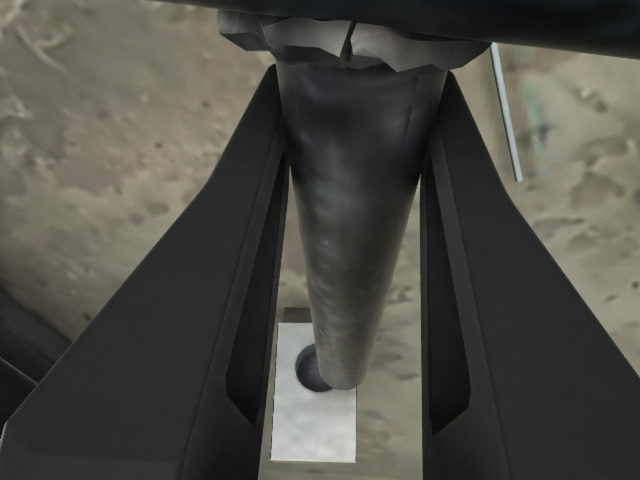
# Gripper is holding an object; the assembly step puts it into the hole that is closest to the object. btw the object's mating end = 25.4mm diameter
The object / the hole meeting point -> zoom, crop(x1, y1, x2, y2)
crop(270, 310, 430, 470)
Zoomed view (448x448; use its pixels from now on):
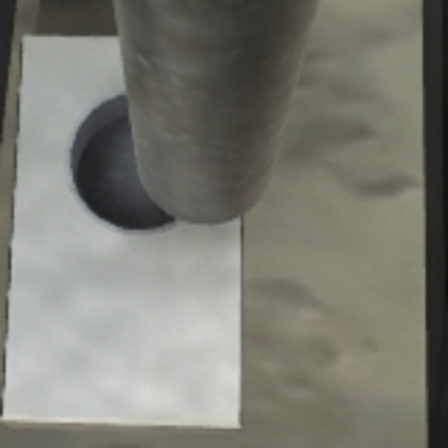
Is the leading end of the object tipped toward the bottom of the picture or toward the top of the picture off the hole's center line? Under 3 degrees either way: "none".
none
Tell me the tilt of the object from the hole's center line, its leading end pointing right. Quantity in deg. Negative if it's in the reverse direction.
0
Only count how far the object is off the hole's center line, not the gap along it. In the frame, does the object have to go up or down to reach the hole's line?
It has to go up in the frame.
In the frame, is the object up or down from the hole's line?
It's down from the line in the frame.
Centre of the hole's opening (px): (139, 160)
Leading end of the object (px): (205, 154)
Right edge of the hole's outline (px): (209, 159)
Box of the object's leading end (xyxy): [136, 86, 275, 225]
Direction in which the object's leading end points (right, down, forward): [0.02, 0.36, 0.93]
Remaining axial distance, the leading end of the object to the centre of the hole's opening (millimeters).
Can't tell exactly when looking along the axis: about 0 to 19 mm. A look from the side would help.
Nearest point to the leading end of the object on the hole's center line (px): (137, 145)
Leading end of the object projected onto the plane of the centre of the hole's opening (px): (205, 169)
